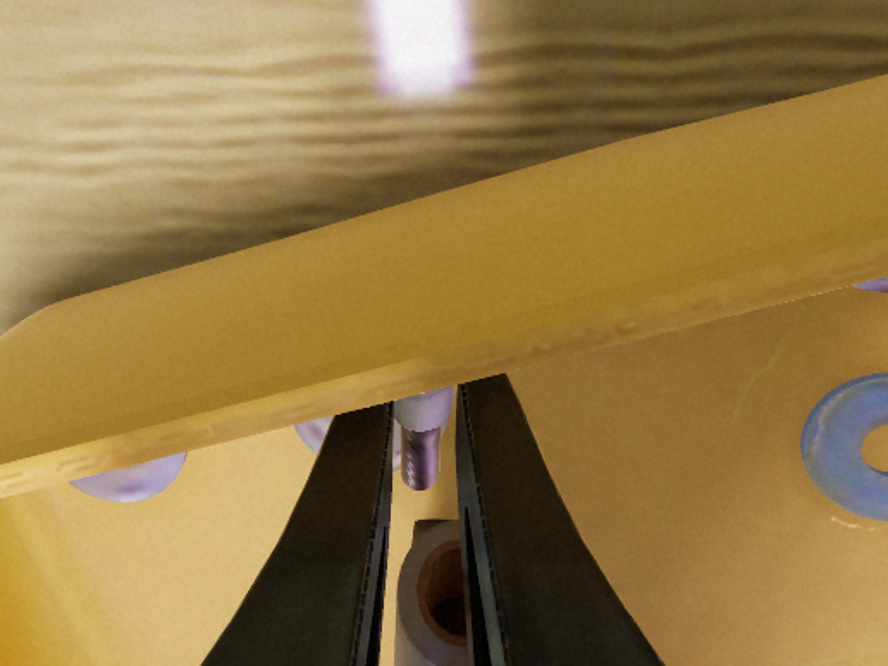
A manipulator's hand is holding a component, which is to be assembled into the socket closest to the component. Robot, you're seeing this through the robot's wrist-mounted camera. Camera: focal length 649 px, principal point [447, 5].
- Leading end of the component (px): [420, 472]
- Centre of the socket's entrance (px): [460, 589]
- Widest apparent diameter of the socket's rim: 87 px
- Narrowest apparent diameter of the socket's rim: 72 px
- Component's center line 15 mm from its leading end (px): [421, 406]
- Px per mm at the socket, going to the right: 6.6
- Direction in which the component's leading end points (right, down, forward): [-0.03, 0.93, 0.38]
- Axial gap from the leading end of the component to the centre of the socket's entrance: 12.3 mm
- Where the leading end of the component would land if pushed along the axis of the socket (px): [417, 521]
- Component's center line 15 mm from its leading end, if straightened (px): [423, 406]

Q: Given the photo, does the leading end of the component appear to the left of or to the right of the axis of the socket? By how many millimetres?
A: Left, 7.6 mm

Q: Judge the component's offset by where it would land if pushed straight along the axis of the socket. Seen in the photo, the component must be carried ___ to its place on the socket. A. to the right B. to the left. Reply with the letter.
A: A

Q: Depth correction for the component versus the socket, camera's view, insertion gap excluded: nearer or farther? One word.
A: nearer

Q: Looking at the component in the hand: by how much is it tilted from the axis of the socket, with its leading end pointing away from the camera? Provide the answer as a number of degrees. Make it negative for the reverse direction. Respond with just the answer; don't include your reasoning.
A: 0
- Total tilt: 1°
